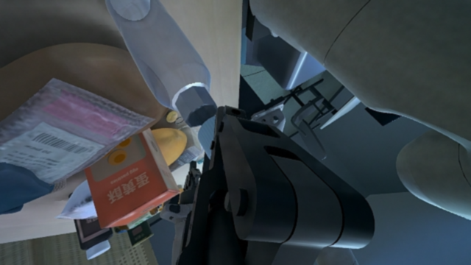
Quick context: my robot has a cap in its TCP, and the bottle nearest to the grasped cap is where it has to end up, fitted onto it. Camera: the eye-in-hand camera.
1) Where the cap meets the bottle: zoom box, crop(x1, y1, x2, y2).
crop(150, 70, 250, 170)
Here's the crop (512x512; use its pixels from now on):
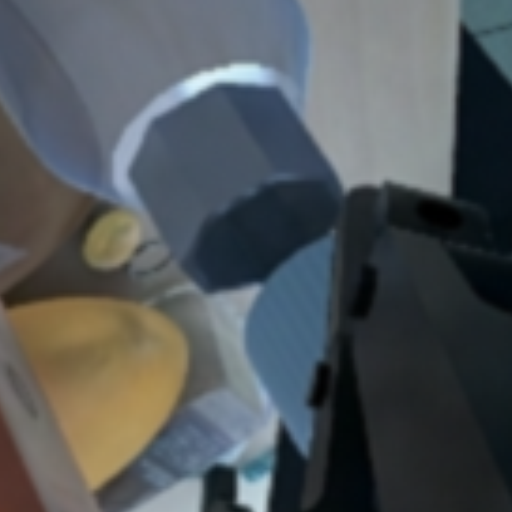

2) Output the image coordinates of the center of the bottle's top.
(269, 235)

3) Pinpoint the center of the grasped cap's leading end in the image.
(342, 307)

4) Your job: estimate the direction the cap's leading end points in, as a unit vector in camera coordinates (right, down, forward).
[-0.48, -0.67, 0.57]

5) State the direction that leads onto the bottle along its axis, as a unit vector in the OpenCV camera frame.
[-0.53, -0.78, 0.33]

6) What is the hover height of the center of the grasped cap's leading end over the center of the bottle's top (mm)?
11.2 mm

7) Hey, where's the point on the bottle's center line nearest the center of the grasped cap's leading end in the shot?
(304, 292)

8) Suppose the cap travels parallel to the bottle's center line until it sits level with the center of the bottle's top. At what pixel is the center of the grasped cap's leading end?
(308, 254)

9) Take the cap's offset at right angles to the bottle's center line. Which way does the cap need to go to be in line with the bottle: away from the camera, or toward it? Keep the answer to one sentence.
It needs to go toward the camera.

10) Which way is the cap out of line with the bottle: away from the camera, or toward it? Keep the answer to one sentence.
It is out of line away from the camera.

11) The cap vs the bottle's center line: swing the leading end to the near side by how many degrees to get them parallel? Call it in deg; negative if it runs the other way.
15.2

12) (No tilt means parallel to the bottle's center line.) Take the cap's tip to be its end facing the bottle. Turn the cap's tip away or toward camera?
toward
